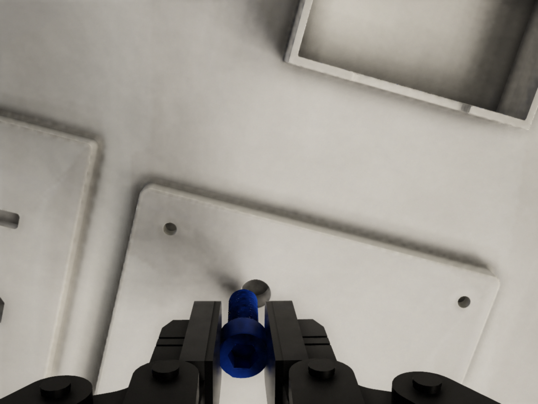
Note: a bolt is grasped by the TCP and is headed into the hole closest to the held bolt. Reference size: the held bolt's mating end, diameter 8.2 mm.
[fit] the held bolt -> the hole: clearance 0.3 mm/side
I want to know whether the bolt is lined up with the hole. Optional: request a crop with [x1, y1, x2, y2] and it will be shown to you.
[190, 250, 300, 360]
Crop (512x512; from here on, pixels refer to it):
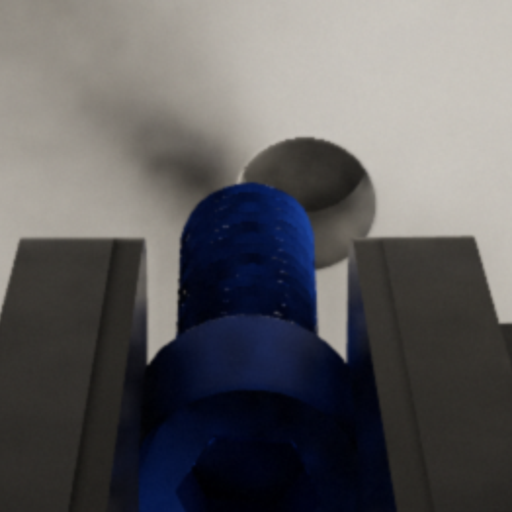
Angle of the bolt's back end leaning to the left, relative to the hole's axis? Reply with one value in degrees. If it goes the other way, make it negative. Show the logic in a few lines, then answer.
Leading end at (247, 240)
20 mm back along its center line: (247, 412)
If it were straight, that would be at (242, 388)
The difference has a component of 5.7 px to the right
At about 18.16 px/mm, that's 5.7 / 18.16 = 0.3 mm
Its back end leans asin(0.3 / 20) = 1° that way, so its leading end points to the left
Answer: -1
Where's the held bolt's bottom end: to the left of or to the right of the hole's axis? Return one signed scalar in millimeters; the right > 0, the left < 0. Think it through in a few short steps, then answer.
Leading end at (247, 240), hole at (304, 205)
Gap along the axis ≈ 5.6 mm
Pushed straight in, it lands at (248, 205)
Its miss has a component of 55.6 px to the left
Scale that way ≈ 15.65 px/mm
Offset = 55.6 / 15.65 = 3.6 mm
Answer: -3.6
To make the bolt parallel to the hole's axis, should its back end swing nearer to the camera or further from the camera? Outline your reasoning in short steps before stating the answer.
If it were straight, the bolt would be seen about 24° from end-on
It's seen about 28° from end-on
Its back end leans 28 - 24 = 4° further from the camera, so its leading end points nearer to the camera
Answer: nearer
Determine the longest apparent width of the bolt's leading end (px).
135
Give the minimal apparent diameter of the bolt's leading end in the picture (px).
119
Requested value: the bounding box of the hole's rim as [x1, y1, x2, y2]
[234, 139, 373, 269]
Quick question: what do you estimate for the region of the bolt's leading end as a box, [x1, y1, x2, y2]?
[180, 180, 314, 300]
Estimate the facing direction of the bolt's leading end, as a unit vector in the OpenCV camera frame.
[-0.04, -0.32, 0.95]
